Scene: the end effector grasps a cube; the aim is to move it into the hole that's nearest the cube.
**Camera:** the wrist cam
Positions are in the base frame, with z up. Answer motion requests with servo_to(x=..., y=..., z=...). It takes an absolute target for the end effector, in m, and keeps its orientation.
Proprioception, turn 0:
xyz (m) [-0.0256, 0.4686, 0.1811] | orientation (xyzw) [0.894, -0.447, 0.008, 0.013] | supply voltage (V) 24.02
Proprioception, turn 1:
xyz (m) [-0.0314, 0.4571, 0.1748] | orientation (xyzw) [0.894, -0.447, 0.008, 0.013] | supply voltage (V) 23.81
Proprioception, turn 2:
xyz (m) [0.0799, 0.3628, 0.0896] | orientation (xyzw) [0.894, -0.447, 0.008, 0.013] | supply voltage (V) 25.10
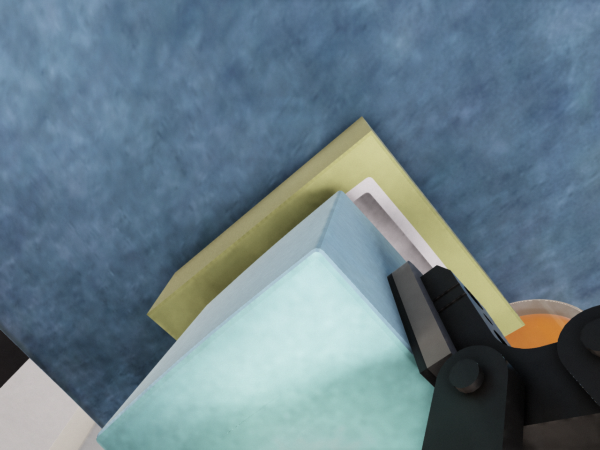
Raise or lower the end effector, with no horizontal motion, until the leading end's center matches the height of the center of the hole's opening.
servo_to(x=0.0799, y=0.3628, z=0.0726)

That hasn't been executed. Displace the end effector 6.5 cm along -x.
servo_to(x=0.0149, y=0.3628, z=0.0896)
